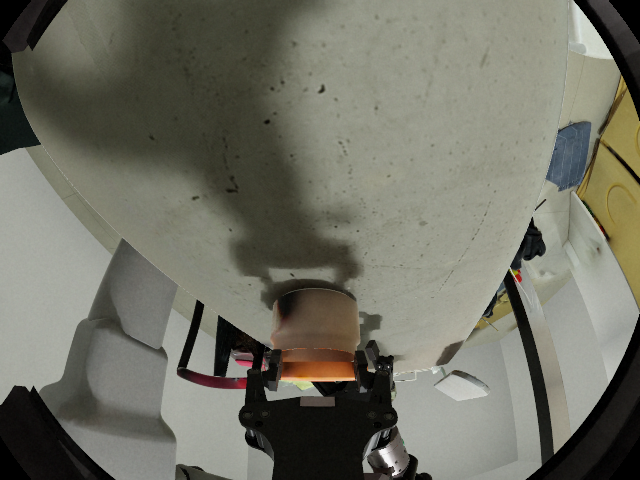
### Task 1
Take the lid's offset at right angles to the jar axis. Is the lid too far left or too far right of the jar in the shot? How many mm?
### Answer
Right, 4.0 mm
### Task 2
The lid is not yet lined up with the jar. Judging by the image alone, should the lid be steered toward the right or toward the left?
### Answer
Toward the left
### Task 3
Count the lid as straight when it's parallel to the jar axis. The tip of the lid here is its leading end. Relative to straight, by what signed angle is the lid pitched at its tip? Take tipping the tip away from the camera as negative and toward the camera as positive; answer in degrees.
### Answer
+7°
